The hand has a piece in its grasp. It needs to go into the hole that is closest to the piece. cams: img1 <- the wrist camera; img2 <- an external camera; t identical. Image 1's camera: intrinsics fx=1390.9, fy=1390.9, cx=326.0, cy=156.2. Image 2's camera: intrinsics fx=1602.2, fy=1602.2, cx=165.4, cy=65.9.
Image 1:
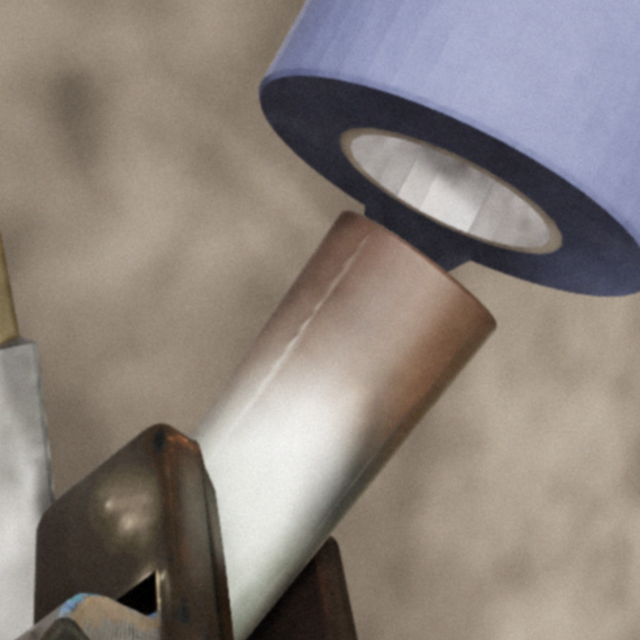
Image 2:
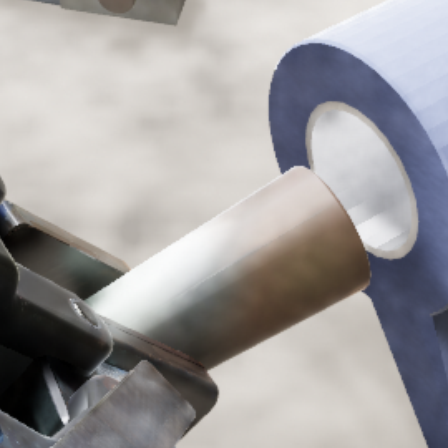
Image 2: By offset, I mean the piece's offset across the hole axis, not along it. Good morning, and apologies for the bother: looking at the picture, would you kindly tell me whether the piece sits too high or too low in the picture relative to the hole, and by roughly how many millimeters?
Too low, by 4.4 mm
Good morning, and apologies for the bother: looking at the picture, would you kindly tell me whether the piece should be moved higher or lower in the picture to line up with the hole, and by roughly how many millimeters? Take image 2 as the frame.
Higher, by 4.4 mm
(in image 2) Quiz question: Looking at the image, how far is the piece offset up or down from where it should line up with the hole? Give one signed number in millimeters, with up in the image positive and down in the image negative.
-4.4 mm
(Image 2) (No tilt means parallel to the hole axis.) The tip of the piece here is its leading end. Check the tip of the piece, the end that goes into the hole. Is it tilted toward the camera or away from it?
Toward the camera
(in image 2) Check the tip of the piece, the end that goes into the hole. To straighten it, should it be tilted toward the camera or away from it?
Away from it
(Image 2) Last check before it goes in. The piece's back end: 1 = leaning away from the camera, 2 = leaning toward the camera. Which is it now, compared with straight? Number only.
1
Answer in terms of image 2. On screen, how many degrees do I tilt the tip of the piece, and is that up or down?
1.8°, down
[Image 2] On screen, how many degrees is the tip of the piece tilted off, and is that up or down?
1.8°, up
